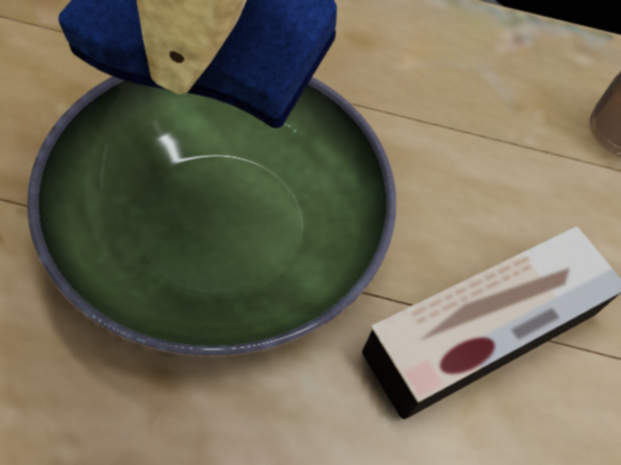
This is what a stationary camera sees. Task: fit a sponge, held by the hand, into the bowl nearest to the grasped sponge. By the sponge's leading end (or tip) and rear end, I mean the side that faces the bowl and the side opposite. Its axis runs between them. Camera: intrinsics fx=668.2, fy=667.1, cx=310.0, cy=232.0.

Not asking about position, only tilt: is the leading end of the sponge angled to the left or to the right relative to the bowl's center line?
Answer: right

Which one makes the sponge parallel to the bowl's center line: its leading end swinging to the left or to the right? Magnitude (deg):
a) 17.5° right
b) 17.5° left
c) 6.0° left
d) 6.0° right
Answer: c

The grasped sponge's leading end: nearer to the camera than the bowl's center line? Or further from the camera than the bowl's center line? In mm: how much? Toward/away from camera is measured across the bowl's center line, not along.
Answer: further, 24.4 mm

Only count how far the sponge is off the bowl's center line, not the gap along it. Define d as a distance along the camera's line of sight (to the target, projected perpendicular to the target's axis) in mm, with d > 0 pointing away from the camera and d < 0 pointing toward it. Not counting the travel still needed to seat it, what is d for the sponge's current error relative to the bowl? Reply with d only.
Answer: 24.4

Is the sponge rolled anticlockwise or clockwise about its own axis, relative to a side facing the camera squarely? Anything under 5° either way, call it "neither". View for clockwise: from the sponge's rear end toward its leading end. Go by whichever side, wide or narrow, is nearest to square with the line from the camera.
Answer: clockwise

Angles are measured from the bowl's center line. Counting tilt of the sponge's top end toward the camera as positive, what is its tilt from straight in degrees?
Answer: 2.7°

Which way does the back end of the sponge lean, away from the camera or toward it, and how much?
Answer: Toward the camera, 2.7 degrees.
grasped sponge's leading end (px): (204,43)
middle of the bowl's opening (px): (217,181)
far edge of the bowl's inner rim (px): (213,55)
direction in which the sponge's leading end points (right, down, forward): [-0.01, 0.47, 0.88]
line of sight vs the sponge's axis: 44.3°
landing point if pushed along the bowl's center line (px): (208,148)
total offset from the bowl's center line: 24.8 mm
